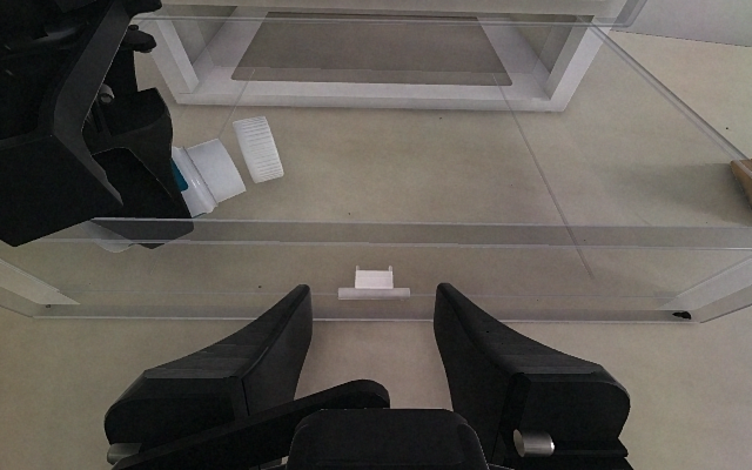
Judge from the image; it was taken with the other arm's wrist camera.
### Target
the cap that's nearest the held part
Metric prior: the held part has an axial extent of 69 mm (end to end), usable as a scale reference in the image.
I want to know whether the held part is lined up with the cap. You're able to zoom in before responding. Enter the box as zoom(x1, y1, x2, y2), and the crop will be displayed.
zoom(150, 90, 270, 210)
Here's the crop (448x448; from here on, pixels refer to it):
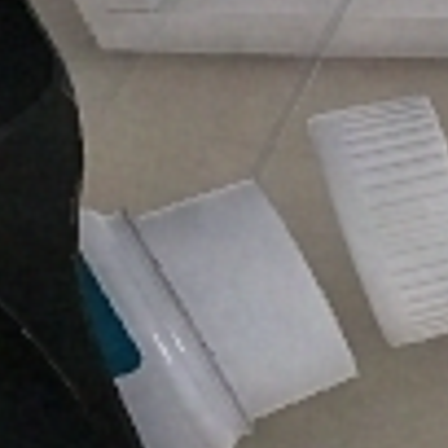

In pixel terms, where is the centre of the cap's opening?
(351, 236)

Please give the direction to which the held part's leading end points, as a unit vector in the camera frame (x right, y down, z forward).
[0.80, -0.47, 0.37]

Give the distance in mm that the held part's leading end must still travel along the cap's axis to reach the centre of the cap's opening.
8 mm

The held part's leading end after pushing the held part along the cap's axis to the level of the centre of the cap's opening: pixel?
(358, 267)

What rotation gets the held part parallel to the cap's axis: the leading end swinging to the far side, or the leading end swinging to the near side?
Near side

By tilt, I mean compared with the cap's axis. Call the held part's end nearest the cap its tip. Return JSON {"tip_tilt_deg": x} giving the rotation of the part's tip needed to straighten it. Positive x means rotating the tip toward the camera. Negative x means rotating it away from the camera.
{"tip_tilt_deg": 10.8}

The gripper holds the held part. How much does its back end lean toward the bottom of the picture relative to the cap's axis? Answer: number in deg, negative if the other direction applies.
7.4

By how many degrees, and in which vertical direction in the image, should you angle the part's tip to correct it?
7.4° down

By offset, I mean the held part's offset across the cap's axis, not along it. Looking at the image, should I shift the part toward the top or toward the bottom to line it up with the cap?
Shift it toward the top of the image.
